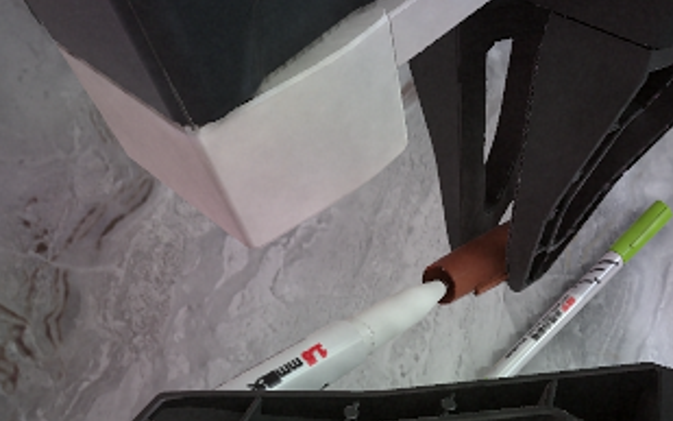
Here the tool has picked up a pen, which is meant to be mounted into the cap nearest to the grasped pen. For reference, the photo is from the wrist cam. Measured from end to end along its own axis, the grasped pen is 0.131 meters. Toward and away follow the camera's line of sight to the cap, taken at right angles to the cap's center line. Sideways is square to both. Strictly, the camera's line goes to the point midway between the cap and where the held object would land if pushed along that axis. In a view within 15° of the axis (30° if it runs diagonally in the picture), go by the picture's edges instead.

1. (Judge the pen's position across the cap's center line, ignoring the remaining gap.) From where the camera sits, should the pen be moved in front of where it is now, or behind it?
behind
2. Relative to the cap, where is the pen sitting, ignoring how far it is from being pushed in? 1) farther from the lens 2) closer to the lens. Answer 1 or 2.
2
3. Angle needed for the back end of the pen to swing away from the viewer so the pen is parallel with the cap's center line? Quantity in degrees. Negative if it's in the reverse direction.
0
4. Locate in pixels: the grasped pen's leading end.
[446, 284]
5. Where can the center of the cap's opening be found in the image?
[438, 285]
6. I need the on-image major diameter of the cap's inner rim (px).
38 px
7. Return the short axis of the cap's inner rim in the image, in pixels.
27 px
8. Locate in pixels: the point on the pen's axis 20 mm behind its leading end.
[387, 319]
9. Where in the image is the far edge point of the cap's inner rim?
[427, 291]
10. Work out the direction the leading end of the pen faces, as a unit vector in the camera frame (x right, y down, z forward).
[0.66, -0.39, 0.64]
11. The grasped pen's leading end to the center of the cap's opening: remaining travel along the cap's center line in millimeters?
7.4 mm
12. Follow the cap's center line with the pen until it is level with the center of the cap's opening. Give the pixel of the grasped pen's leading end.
[465, 272]
